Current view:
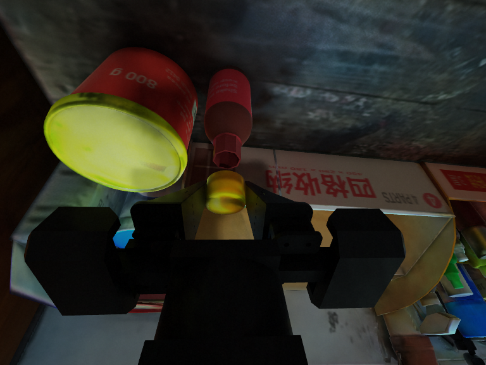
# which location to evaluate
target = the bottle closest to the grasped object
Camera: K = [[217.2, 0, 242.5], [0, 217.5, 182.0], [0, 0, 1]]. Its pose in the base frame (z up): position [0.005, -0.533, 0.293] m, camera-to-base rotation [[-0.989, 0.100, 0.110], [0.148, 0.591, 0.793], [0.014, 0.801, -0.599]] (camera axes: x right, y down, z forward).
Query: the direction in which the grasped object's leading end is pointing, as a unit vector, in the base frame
[0.01, 0.00, -1.00]

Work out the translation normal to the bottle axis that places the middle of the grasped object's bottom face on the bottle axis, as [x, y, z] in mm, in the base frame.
[1.3, 4.8, 0.0]
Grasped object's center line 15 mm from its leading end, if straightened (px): (225, 194)
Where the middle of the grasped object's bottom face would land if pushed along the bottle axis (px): (227, 156)
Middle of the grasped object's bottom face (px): (226, 180)

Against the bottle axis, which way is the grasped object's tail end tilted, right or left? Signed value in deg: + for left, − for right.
-1
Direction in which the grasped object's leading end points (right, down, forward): [-0.02, -0.80, 0.60]
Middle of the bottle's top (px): (226, 160)

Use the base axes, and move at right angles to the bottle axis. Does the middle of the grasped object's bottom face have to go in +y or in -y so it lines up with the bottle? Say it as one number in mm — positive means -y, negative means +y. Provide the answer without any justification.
-4.8

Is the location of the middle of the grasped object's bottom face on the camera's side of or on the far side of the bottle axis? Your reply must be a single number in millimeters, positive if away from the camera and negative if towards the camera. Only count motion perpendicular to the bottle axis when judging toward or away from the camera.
-5.0

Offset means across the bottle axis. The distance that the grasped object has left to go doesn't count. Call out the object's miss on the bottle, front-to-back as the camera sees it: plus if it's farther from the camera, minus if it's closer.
-5.0 mm

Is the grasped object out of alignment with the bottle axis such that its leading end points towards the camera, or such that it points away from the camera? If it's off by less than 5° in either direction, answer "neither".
neither
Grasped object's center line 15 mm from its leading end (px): (225, 194)
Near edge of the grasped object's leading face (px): (226, 169)
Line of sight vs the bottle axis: 47°
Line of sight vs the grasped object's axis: 53°
